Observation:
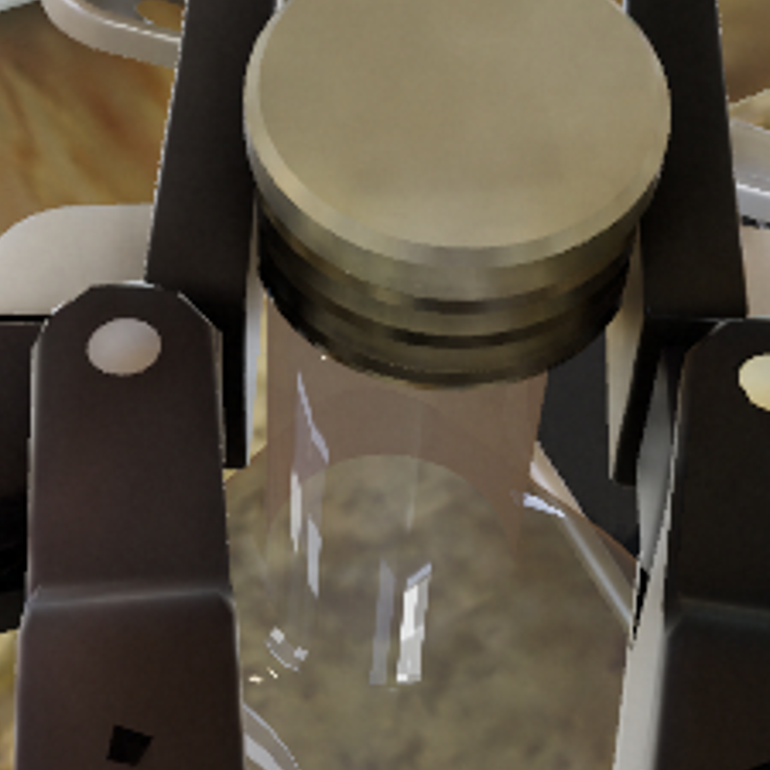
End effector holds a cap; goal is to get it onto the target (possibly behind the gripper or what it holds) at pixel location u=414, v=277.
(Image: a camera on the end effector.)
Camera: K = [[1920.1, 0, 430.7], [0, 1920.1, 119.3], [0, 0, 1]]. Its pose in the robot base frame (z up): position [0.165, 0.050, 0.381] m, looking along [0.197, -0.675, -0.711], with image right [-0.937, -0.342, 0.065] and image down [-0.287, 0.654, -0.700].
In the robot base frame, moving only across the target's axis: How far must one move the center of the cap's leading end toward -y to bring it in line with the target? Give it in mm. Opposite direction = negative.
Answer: 3
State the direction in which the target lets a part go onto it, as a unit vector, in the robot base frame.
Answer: [0.00, 0.00, -1.00]
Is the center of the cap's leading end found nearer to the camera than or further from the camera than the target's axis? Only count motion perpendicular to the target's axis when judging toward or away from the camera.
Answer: Nearer
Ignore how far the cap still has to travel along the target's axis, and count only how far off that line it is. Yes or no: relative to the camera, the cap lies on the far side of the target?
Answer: No
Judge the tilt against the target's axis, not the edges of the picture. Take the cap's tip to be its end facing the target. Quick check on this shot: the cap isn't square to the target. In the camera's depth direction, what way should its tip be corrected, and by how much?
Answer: Toward the camera, 5°
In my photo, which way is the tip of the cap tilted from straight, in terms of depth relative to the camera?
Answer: Away from the camera
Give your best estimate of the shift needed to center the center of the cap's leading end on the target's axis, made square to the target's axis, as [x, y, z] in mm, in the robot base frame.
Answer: [3.0, -3.1, 0.0]
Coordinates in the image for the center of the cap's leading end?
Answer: (444, 224)
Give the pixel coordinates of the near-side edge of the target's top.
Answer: (402, 398)
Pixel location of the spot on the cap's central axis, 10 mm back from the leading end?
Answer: (453, 144)
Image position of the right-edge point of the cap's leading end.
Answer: (640, 243)
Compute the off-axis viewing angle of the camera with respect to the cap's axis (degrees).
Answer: 37
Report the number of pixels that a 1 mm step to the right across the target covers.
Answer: 11.8
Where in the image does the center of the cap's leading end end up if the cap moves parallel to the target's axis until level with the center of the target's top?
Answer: (435, 315)
